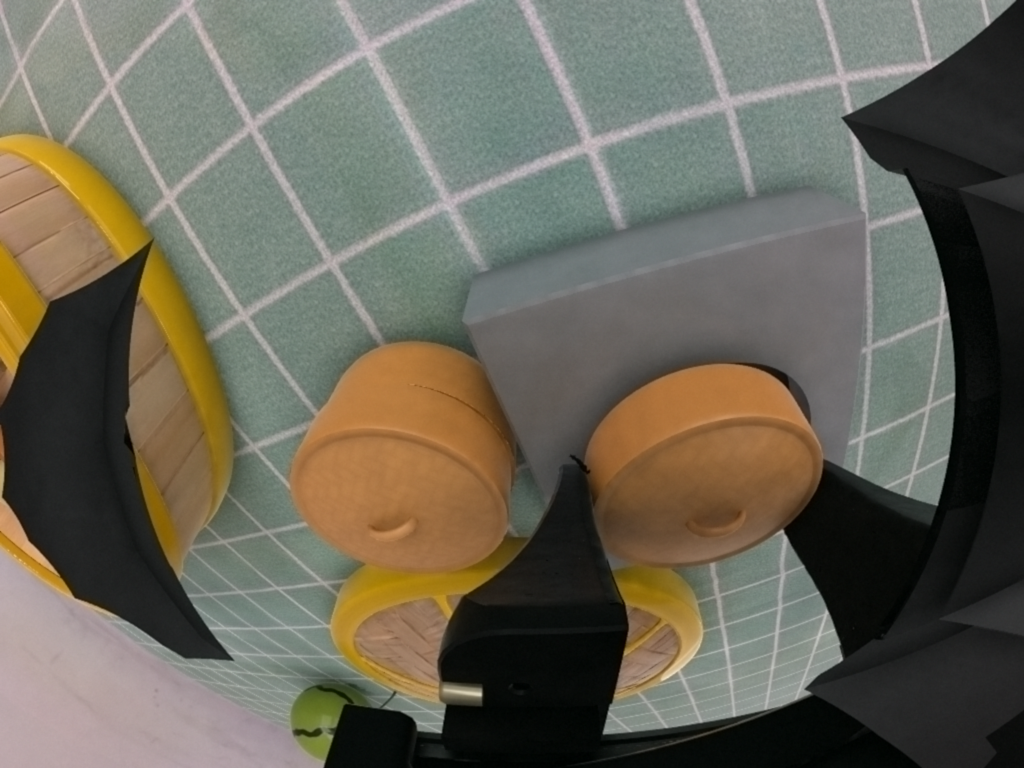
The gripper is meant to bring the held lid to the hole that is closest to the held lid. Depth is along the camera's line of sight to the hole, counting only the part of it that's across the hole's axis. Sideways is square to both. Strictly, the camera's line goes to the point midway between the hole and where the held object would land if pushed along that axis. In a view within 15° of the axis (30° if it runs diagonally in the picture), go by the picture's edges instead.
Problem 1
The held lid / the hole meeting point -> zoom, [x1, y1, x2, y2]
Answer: [480, 200, 880, 600]
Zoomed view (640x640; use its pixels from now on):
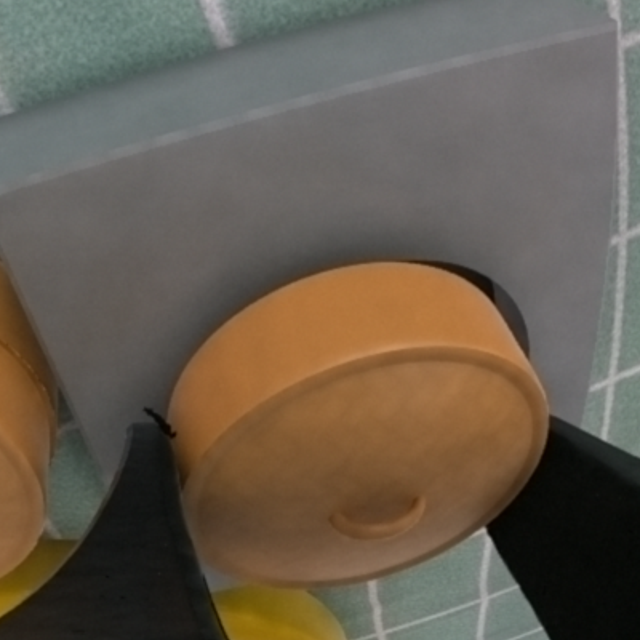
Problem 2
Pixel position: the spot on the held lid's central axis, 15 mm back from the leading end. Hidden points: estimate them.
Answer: (367, 478)
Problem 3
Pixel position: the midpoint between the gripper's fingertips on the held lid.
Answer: (336, 455)
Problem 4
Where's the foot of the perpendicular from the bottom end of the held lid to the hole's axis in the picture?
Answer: (385, 426)
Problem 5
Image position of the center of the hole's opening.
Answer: (377, 406)
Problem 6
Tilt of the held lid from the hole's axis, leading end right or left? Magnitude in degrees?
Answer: 2 degrees right
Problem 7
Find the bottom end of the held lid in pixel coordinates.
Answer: (344, 408)
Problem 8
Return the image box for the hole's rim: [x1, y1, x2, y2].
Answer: [209, 260, 529, 516]
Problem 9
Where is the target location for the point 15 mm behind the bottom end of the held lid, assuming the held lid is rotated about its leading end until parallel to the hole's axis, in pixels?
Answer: (368, 474)
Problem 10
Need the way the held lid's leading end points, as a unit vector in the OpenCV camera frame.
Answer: [0.02, -0.62, 0.78]
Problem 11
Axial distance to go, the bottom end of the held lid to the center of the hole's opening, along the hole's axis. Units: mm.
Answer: 5 mm
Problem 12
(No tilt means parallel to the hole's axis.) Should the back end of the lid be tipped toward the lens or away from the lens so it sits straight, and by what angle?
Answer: Toward the lens, 3°
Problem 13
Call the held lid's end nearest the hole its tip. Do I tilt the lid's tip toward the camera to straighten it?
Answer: No.
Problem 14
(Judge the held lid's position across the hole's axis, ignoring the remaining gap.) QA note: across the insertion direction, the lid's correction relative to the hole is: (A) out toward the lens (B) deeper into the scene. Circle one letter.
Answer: B
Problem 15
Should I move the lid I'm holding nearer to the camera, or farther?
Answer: I should move it farther.
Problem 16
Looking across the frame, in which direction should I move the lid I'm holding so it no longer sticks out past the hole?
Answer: To the right.
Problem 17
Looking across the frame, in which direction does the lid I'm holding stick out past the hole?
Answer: To the left.
